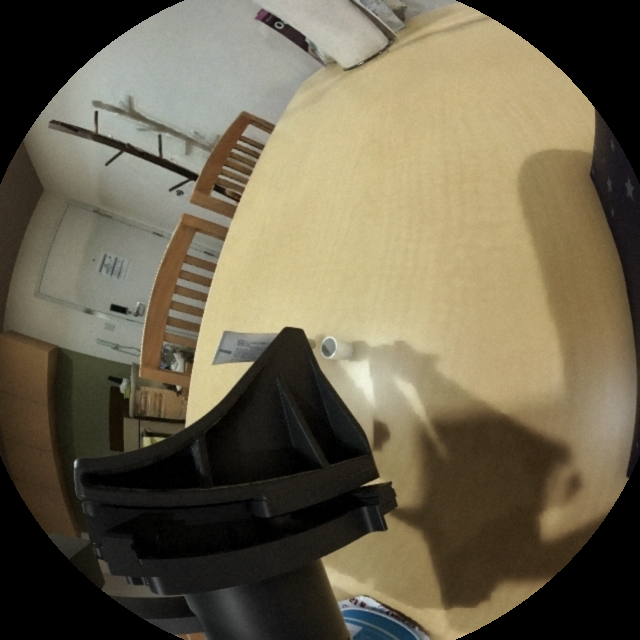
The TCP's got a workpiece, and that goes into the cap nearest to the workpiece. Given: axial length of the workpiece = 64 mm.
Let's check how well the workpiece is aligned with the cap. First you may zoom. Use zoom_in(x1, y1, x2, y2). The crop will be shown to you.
zoom_in(270, 290, 370, 390)
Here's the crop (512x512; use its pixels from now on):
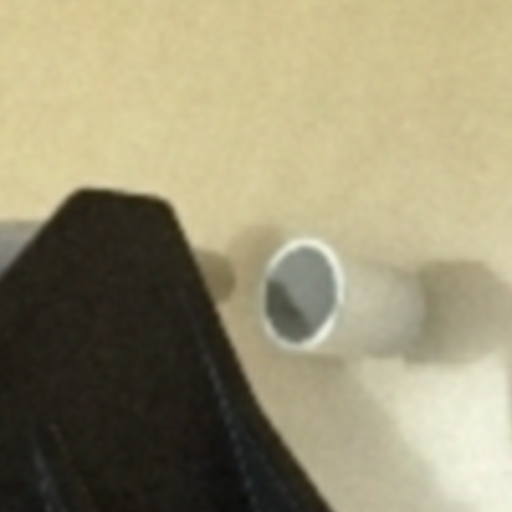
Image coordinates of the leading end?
(219, 278)
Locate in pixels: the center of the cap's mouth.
(299, 294)
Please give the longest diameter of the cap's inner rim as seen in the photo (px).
97
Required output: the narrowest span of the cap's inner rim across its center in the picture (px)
70
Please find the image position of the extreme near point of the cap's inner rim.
(335, 302)
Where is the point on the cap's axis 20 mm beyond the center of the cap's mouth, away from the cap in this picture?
(188, 268)
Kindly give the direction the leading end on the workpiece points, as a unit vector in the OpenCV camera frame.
[0.69, 0.02, 0.72]
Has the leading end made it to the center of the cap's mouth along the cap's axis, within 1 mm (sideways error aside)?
no
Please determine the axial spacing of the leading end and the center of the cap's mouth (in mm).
14.4
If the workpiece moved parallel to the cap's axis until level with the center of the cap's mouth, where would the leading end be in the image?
(297, 295)
